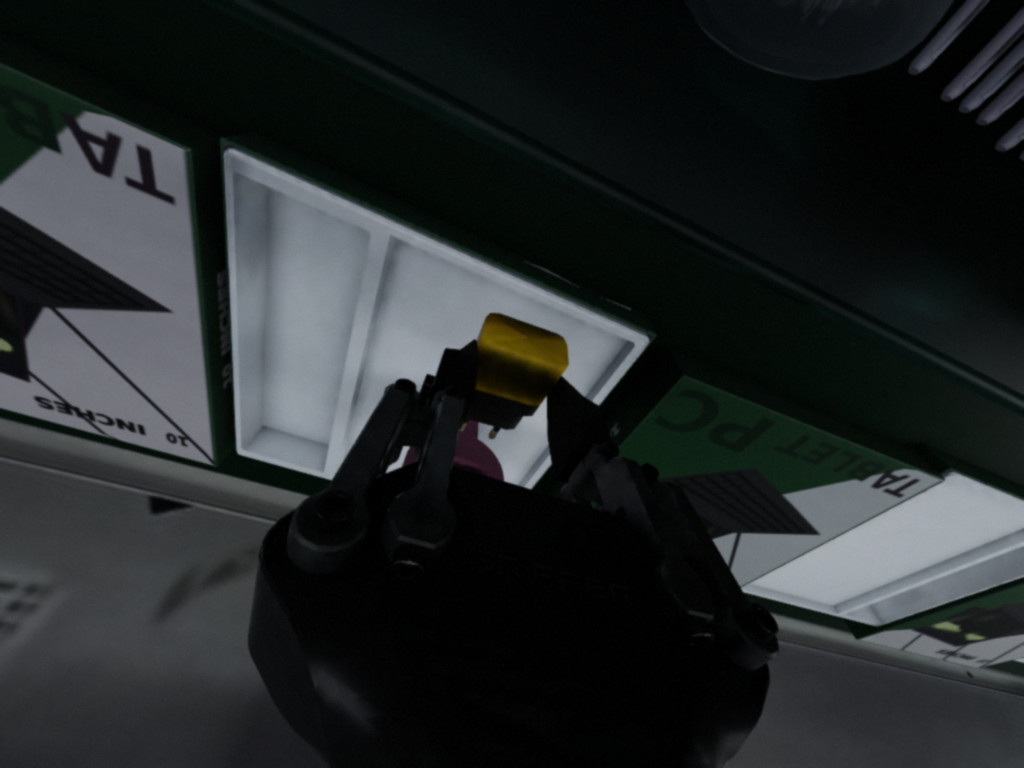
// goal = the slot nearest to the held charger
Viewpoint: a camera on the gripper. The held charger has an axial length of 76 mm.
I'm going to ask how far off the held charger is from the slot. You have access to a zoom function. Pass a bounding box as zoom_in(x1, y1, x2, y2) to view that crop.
zoom_in(380, 260, 650, 530)
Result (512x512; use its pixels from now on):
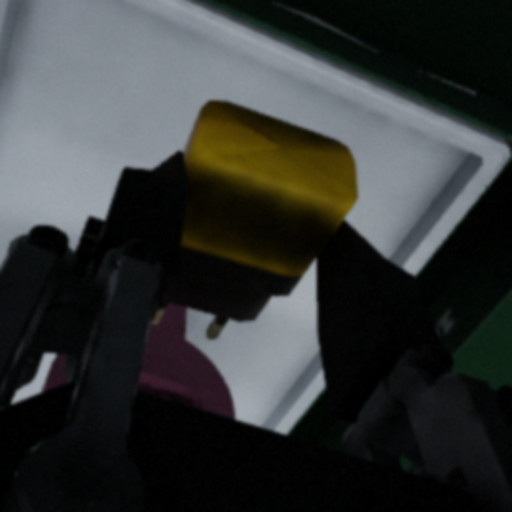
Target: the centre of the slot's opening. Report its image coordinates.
(145, 396)
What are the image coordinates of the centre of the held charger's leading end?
(181, 329)
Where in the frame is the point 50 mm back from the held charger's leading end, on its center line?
(241, 221)
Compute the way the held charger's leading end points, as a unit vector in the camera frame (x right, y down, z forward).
[-0.36, 0.62, 0.69]
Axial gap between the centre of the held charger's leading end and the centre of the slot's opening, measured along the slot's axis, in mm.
30 mm
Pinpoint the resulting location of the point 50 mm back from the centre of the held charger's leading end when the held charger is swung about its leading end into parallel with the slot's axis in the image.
(247, 203)
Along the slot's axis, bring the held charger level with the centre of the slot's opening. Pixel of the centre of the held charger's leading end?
(149, 390)
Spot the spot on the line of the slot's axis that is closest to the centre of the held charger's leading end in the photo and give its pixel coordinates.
(177, 335)
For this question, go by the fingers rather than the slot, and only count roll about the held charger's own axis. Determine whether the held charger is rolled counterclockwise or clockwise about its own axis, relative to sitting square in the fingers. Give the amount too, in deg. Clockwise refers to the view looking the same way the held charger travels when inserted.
Counterclockwise, 3°
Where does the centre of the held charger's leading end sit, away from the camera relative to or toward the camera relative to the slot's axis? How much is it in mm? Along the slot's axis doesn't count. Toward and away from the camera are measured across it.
Away, 3 mm
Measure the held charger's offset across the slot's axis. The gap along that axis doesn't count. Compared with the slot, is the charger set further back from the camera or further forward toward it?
Further back
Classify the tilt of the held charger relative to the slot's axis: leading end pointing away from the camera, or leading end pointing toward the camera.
Away
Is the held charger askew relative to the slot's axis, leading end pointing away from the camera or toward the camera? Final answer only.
Away
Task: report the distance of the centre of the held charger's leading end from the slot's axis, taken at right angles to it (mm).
3 mm
